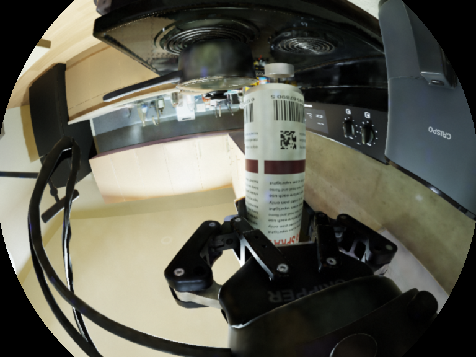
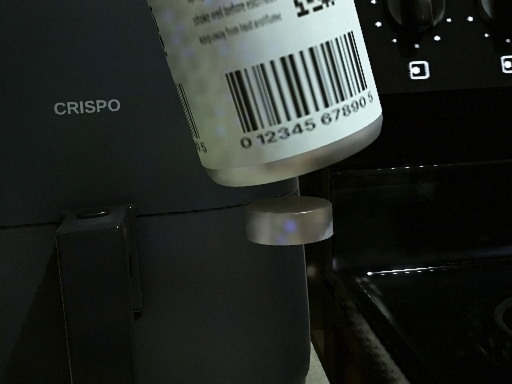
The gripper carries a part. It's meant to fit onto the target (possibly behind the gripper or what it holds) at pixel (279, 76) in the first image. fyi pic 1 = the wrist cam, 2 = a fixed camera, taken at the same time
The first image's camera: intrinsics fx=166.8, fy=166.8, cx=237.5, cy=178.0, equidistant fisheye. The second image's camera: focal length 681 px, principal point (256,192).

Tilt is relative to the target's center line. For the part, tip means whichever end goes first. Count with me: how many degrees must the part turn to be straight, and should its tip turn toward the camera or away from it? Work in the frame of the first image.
15 degrees, toward the camera.

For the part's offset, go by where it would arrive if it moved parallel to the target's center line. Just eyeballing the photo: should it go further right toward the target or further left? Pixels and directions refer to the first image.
It should go further right.
